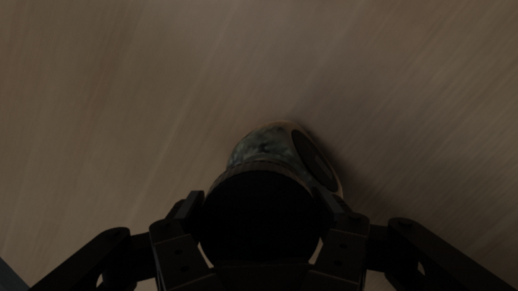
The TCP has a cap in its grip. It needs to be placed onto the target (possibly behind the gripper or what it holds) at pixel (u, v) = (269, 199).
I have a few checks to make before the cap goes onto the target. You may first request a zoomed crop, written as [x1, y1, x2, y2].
[220, 90, 390, 260]
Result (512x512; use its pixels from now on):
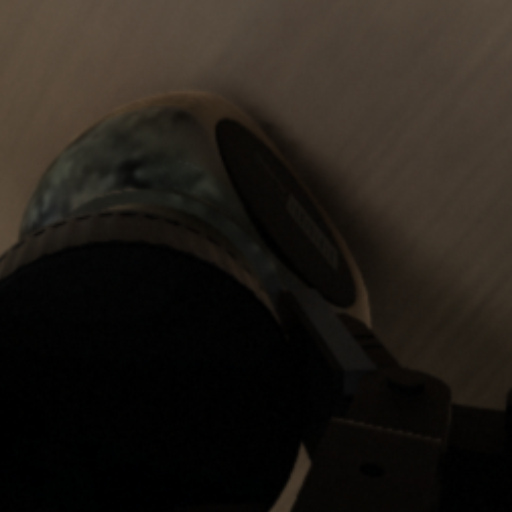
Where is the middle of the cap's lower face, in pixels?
[117, 369]
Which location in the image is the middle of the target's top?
[150, 328]
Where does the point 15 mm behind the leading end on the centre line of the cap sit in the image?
[119, 407]
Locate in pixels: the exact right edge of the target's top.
[295, 347]
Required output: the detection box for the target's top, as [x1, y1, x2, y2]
[21, 190, 294, 459]
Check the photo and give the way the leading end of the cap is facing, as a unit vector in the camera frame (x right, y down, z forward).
[-0.02, -0.18, 0.98]
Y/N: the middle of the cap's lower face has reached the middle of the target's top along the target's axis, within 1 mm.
No
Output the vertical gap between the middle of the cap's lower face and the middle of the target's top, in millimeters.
22 mm
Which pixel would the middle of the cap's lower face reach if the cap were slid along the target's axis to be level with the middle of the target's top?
[149, 327]
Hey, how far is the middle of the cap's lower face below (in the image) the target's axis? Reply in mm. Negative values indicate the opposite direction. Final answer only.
0
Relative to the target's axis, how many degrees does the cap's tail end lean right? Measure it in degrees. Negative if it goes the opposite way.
+19.8
